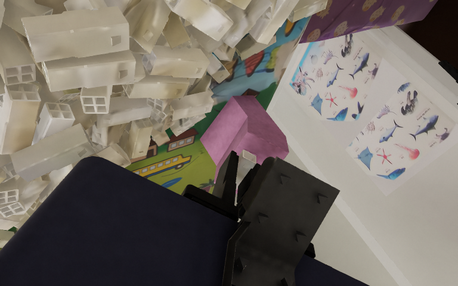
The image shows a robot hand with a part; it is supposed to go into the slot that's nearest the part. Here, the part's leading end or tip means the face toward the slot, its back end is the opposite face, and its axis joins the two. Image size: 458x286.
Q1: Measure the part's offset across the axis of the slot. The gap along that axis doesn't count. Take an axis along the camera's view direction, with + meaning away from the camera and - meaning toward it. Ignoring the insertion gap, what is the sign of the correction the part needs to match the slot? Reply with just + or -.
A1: +

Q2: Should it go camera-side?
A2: No.

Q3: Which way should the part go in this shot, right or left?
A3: It should go right.
